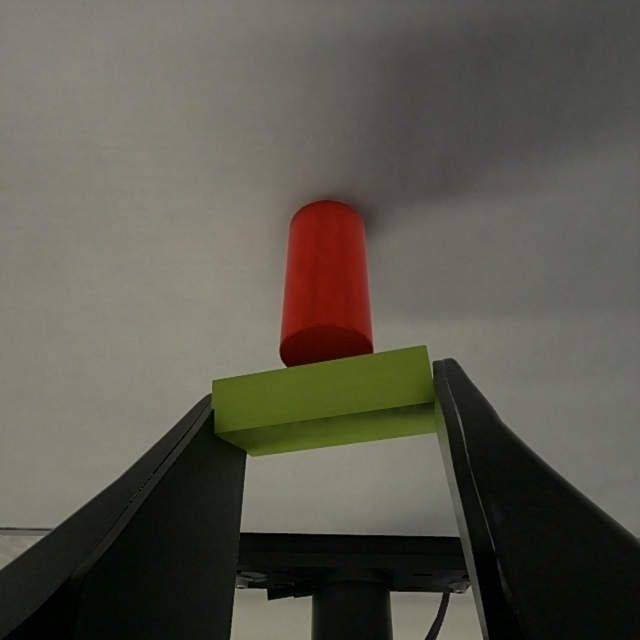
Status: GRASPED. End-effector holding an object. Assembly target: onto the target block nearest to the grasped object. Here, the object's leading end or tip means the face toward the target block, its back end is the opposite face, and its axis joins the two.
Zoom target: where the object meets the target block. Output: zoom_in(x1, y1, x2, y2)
zoom_in(130, 180, 510, 560)
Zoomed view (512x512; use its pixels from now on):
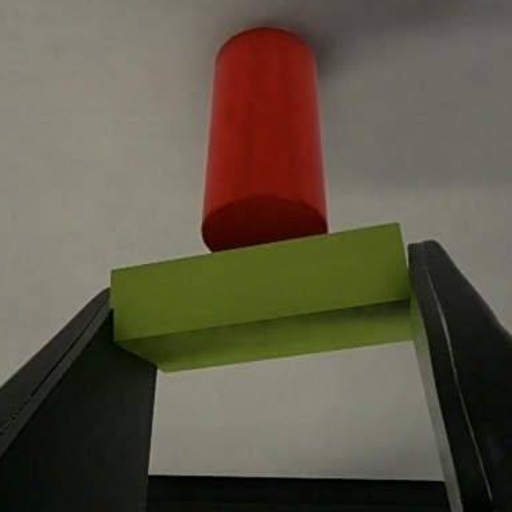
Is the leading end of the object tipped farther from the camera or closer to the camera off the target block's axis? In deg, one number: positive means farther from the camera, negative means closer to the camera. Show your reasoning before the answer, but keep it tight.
If it were straight, the object would be seen about 56° from end-on
It's seen about 69° from end-on
Its back end leans 69 - 56 = 13° farther from the camera, so its leading end points closer to the camera
Final answer: -13
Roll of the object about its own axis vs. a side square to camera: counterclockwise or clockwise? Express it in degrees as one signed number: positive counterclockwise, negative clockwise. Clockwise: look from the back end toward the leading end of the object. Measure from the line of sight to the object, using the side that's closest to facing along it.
+12
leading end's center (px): (266, 271)
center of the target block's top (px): (264, 235)
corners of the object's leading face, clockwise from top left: (109, 269), (399, 220), (408, 273), (163, 310)
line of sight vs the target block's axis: 53°
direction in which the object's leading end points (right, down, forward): [-0.07, -0.88, 0.47]
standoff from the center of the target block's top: 8.3 mm
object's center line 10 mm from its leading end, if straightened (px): (266, 318)
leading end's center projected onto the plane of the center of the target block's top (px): (266, 235)
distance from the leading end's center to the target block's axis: 0.4 mm
